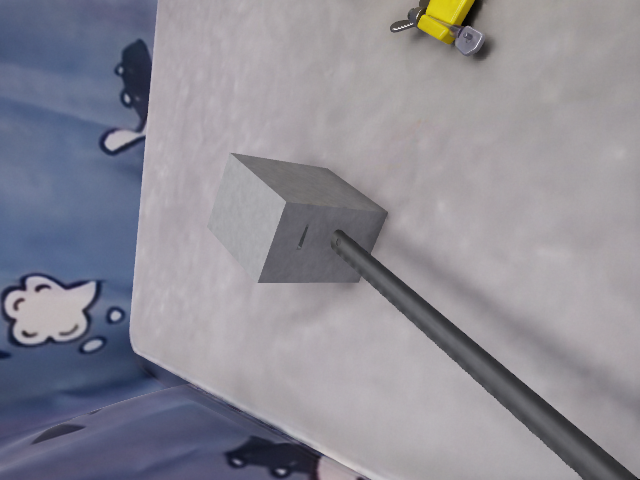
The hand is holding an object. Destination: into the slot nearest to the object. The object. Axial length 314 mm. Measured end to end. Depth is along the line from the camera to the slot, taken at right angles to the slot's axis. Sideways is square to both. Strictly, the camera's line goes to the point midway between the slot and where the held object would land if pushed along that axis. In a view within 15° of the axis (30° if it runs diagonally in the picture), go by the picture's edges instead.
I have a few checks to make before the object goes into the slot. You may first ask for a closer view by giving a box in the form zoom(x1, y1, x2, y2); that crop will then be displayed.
zoom(270, 160, 380, 270)
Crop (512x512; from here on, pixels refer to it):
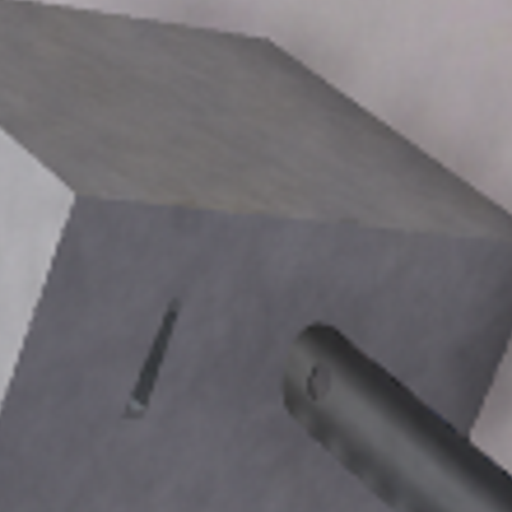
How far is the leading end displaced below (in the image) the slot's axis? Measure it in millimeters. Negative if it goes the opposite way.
-9.6
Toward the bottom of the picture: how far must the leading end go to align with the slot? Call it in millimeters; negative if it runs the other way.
+9.6
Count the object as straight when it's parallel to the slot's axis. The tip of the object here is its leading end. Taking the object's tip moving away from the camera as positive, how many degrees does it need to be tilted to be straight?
-8°
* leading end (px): (290, 353)
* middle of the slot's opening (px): (156, 359)
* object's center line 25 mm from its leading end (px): (416, 463)
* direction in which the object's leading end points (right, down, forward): [-0.46, -0.42, 0.79]
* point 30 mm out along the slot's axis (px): (318, 508)
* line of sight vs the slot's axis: 45°
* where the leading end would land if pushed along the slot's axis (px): (216, 290)
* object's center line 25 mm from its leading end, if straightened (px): (437, 479)
